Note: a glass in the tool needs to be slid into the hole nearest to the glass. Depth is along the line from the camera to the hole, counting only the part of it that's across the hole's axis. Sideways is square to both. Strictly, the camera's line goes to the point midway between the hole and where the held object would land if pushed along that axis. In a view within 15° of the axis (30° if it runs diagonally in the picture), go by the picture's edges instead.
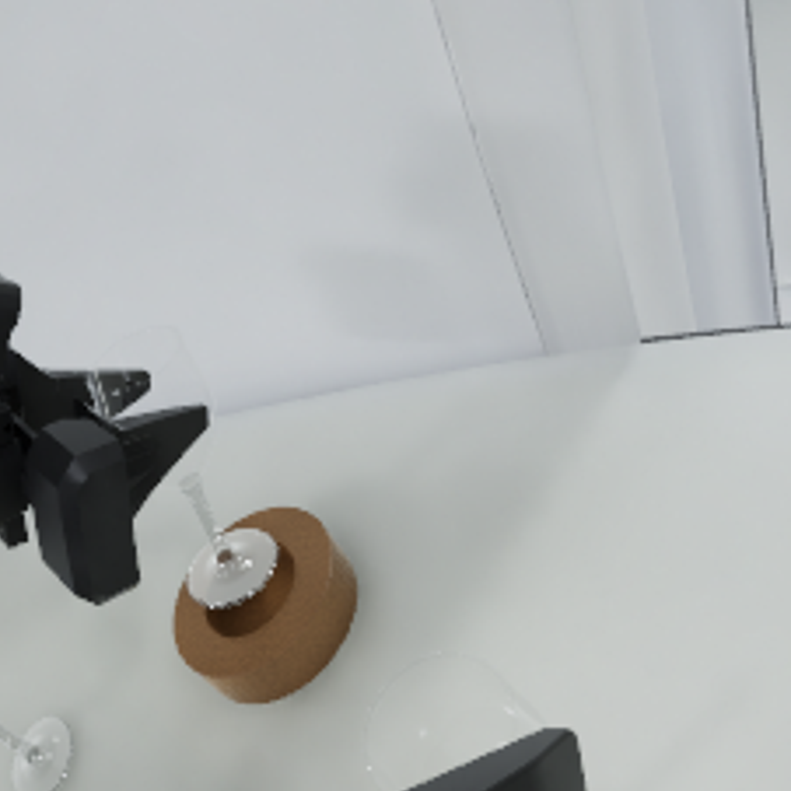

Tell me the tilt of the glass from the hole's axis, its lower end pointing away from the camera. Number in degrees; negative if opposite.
0

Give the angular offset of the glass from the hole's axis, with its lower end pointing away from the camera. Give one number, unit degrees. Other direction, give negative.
0

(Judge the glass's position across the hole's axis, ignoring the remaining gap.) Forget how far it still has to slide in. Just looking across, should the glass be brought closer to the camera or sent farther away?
closer

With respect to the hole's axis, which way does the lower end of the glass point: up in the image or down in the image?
down

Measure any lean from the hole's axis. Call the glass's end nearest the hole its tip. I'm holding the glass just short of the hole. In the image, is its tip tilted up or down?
Down

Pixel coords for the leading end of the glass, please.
x=232, y=569

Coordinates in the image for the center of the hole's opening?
x=248, y=587

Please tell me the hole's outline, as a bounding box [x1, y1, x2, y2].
[204, 540, 294, 637]

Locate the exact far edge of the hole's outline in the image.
x=225, y=561

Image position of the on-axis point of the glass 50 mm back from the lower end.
x=198, y=502

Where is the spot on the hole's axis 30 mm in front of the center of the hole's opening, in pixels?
x=219, y=556

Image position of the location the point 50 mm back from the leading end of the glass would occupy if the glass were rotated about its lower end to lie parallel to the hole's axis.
x=184, y=514

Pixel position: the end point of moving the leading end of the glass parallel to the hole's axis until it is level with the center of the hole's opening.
x=237, y=574
